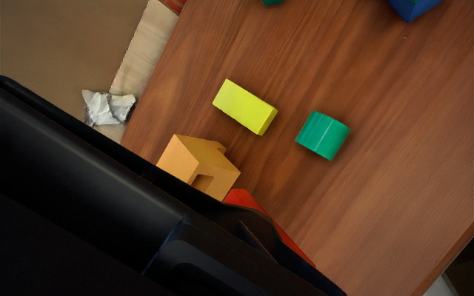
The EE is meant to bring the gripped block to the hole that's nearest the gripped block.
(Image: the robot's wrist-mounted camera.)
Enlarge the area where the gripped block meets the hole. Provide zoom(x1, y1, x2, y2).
zoom(150, 130, 280, 260)
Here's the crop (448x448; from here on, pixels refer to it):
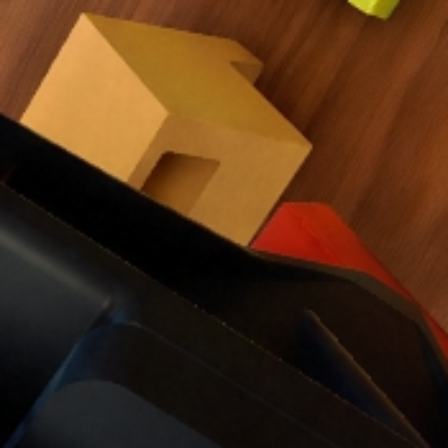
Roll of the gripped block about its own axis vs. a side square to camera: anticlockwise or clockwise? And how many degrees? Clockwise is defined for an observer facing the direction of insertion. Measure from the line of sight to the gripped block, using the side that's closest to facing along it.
anticlockwise, 29 degrees
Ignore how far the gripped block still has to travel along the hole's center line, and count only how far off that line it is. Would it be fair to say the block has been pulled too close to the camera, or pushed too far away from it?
pulled
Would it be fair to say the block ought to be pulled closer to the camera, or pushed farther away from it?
pushed
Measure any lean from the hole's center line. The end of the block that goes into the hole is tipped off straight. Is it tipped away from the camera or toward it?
toward
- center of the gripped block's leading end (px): (263, 257)
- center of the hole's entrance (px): (157, 214)
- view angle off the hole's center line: 52 degrees
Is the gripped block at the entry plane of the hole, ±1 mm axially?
no
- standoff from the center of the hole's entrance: 30.3 mm
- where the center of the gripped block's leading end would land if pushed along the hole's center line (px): (184, 161)
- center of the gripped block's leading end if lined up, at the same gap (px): (231, 313)
